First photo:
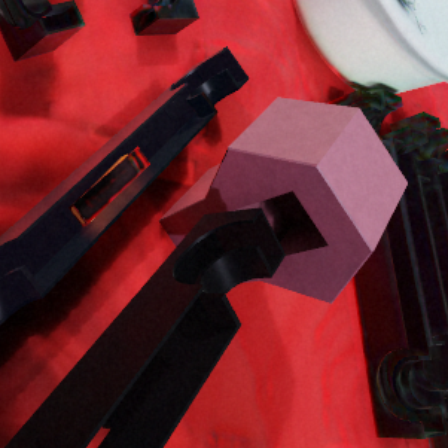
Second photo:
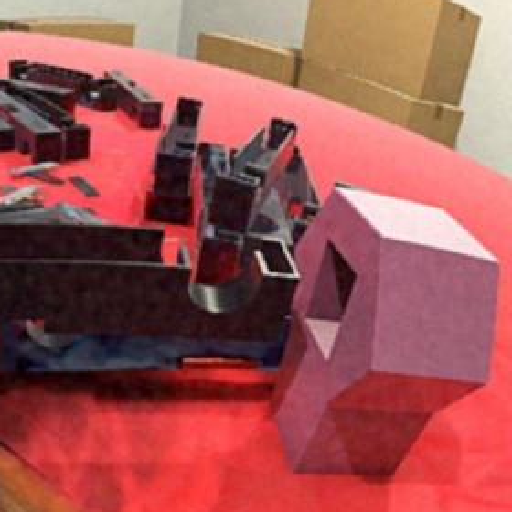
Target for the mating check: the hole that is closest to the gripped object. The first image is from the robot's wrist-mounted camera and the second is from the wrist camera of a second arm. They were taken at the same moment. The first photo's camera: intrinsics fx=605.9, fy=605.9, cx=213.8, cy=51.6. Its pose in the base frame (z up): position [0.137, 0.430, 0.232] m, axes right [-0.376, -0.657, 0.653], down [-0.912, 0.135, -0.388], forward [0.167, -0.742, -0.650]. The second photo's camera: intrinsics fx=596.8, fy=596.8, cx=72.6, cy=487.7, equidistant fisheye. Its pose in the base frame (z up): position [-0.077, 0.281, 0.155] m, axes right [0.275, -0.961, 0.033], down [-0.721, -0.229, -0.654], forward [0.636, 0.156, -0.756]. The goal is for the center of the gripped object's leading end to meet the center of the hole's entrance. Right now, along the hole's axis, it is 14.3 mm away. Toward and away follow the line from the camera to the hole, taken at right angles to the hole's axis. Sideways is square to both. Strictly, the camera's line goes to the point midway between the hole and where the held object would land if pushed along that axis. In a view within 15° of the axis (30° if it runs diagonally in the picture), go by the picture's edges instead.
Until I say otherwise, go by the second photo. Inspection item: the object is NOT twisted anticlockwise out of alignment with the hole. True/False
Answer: True
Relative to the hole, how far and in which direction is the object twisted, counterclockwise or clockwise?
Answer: It's twisted 9° clockwise.
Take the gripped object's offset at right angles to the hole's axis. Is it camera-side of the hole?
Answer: No.
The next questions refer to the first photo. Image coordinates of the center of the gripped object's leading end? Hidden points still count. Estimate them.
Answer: [244, 234]
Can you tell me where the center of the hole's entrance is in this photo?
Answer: [279, 227]
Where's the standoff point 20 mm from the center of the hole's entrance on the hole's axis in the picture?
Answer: [256, 259]
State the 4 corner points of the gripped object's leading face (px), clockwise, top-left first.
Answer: [204, 214], [261, 207], [286, 255], [228, 258]
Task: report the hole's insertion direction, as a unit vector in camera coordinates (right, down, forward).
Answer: [0.52, -0.39, 0.76]
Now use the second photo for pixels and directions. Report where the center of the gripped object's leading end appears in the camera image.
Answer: [279, 291]
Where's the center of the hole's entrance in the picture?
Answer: [328, 298]
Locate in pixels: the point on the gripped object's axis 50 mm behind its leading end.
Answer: [133, 280]
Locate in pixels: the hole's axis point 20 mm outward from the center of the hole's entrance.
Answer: [273, 292]
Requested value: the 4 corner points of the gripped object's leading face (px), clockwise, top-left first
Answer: [282, 239], [300, 278], [275, 343], [261, 302]
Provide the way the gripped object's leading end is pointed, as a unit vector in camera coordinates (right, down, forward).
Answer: [1.00, 0.01, 0.05]
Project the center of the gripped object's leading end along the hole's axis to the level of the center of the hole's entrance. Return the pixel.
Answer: [317, 295]
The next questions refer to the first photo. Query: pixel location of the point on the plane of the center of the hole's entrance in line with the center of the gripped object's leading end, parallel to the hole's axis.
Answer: [261, 212]
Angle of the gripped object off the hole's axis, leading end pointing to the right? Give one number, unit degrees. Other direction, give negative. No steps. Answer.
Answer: -1
